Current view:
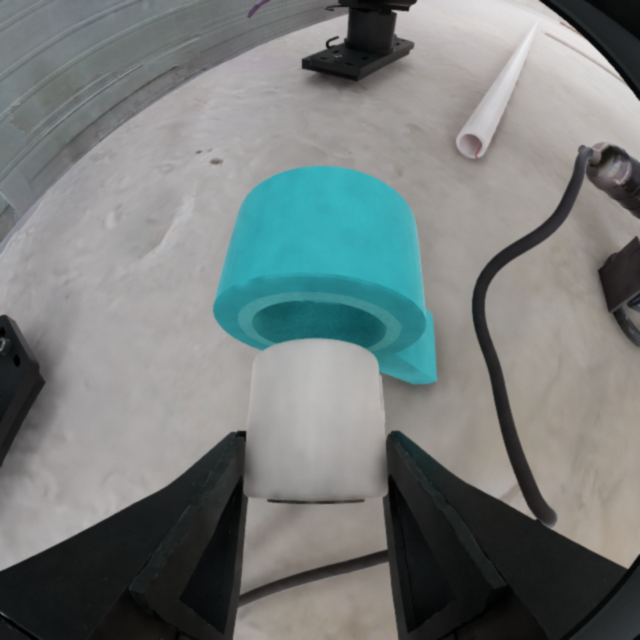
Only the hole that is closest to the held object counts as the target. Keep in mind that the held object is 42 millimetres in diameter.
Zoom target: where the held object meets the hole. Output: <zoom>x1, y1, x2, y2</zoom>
<zoom>130, 260, 460, 590</zoom>
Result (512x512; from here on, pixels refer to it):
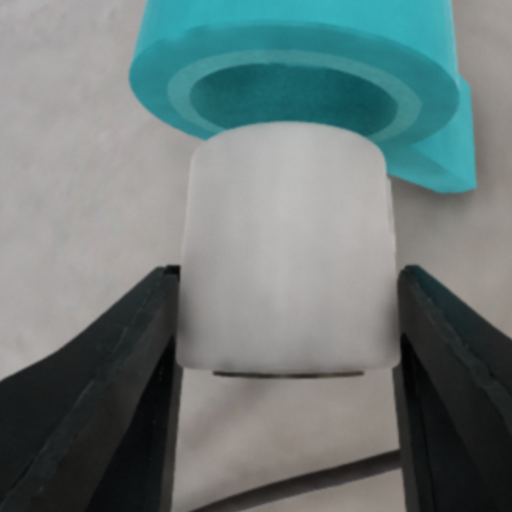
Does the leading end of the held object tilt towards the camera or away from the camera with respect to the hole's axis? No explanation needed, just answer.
Away
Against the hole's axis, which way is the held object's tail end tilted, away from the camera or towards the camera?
Towards
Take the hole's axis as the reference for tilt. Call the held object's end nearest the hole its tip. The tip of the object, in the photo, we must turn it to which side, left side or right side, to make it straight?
right
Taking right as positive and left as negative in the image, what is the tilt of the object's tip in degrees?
-4°
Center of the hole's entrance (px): (292, 111)
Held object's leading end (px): (288, 165)
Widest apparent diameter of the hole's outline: 209 px
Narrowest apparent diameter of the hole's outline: 80 px
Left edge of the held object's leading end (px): (192, 163)
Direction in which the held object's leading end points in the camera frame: [0.00, -0.85, 0.53]
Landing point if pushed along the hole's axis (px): (292, 115)
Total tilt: 9°
